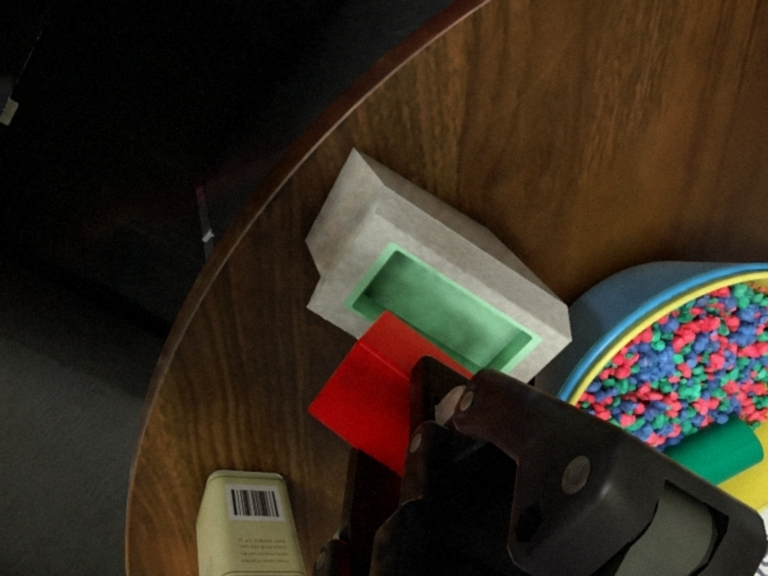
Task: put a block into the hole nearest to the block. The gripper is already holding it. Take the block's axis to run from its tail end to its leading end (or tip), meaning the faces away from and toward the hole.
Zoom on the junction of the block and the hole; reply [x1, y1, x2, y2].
[260, 160, 600, 500]
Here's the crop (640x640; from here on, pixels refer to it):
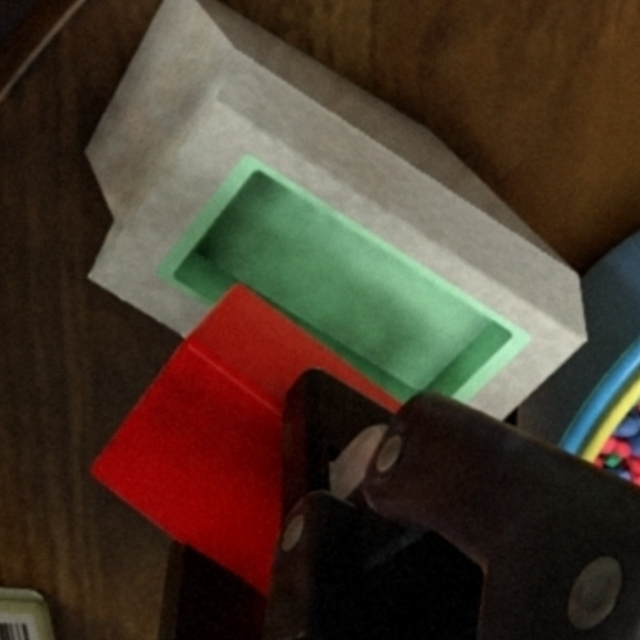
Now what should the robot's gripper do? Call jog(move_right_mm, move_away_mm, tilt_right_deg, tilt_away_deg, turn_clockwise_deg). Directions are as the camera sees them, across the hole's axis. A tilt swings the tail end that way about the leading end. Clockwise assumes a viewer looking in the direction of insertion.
jog(-1.9, 0.4, 8, 15, 2)
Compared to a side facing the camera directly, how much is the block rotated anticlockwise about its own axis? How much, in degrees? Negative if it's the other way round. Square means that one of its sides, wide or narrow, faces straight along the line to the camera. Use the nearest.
-12.0
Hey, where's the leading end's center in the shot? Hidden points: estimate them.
[332, 447]
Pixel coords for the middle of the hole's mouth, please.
[341, 305]
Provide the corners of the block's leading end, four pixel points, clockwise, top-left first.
[237, 277], [529, 495], [423, 612], [147, 403]
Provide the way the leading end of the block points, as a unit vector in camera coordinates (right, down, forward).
[0.27, -0.26, 0.93]
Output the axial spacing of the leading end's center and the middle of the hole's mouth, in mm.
43.1 mm
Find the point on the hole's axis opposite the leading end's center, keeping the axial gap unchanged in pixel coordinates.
[320, 447]
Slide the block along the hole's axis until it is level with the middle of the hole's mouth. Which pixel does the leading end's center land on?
[351, 304]
